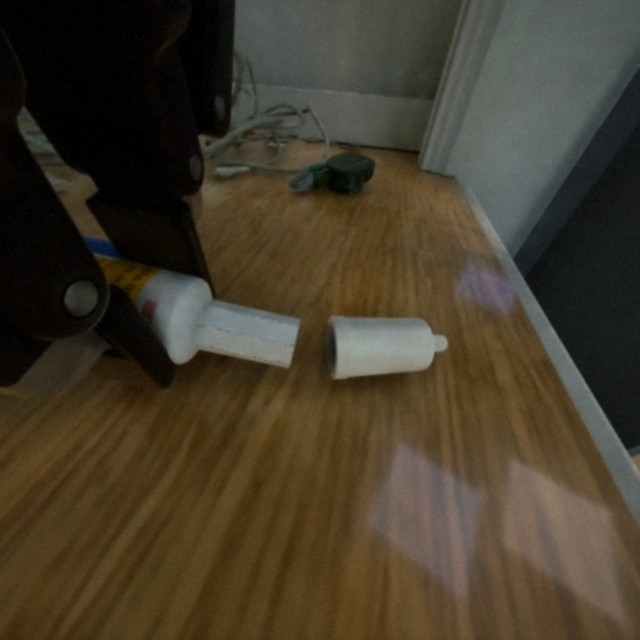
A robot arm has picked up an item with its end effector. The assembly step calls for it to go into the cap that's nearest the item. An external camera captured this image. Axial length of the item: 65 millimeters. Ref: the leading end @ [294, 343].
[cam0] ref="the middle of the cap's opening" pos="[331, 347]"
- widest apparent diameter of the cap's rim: 53 px
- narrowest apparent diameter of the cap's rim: 8 px
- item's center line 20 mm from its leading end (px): [227, 329]
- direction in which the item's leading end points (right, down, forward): [0.97, 0.22, 0.08]
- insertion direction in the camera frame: [0.99, -0.02, 0.12]
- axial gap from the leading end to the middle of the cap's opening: 11 mm
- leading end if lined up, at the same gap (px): [294, 348]
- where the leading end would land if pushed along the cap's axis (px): [332, 342]
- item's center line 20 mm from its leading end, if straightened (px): [225, 346]
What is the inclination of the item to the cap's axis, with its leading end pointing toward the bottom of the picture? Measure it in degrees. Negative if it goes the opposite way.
14.4
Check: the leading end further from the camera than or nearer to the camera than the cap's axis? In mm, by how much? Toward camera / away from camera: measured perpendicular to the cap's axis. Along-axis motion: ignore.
2 mm nearer
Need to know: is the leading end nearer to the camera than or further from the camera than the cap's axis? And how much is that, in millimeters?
2 mm nearer
